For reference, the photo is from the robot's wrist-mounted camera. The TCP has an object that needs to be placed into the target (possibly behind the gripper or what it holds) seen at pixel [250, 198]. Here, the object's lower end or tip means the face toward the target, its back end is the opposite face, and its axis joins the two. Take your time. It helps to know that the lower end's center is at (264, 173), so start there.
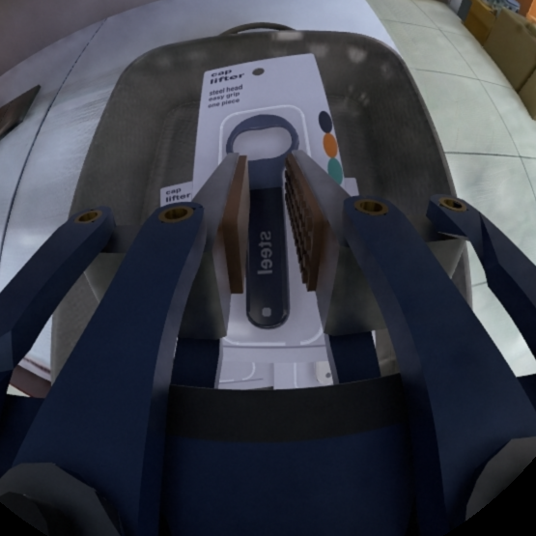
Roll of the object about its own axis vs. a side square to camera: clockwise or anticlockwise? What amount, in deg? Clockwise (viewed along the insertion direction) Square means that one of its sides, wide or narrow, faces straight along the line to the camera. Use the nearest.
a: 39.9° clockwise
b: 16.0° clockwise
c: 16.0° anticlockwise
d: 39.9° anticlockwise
b
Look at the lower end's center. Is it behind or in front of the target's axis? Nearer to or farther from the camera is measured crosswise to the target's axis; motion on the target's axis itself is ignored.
Behind
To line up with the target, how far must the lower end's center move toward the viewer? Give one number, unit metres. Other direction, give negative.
0.0039
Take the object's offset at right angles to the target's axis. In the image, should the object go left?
Yes
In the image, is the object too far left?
No
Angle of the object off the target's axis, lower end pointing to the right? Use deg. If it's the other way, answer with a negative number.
6.3
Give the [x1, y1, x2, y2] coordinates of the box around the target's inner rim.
[58, 38, 448, 461]
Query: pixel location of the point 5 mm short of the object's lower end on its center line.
(262, 168)
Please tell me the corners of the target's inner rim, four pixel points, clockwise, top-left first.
(134, 54), (387, 38), (448, 461), (58, 428)
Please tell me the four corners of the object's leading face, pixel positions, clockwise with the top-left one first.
(204, 72), (313, 54), (359, 357), (188, 357)
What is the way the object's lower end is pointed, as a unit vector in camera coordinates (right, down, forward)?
[0.24, 0.32, 0.92]
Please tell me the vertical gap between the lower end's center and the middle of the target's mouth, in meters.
0.0151
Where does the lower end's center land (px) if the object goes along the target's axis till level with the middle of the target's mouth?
(266, 188)
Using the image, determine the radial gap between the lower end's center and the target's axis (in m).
0.0098
